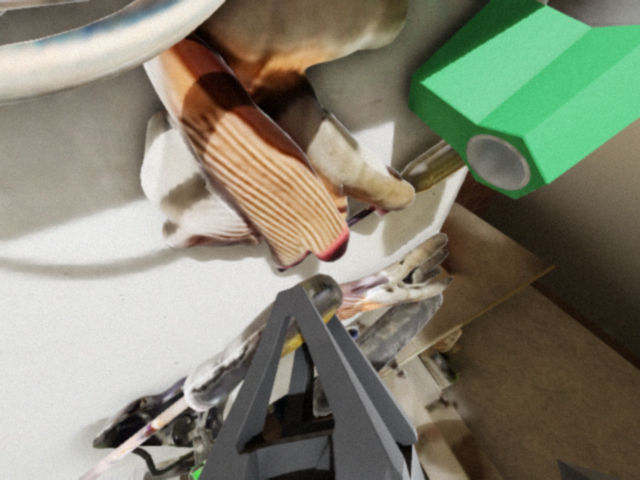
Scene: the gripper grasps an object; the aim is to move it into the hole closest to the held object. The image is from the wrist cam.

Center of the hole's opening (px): [494, 163]
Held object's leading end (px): [337, 282]
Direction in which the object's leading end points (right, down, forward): [0.79, -0.61, 0.00]
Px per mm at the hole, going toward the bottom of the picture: 2.1
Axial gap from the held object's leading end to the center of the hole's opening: 99.6 mm
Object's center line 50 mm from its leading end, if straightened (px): [275, 332]
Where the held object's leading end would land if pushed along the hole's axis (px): [492, 159]

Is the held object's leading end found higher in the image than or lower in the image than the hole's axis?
Higher

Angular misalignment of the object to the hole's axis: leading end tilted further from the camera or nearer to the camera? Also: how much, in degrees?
Further, 10°

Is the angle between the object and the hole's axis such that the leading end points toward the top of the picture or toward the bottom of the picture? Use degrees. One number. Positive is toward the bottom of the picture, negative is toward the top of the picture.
0

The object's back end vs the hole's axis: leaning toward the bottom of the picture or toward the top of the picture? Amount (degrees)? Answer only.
0°

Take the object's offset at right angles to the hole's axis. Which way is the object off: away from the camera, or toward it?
toward

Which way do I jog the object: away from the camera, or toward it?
away
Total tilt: 10°
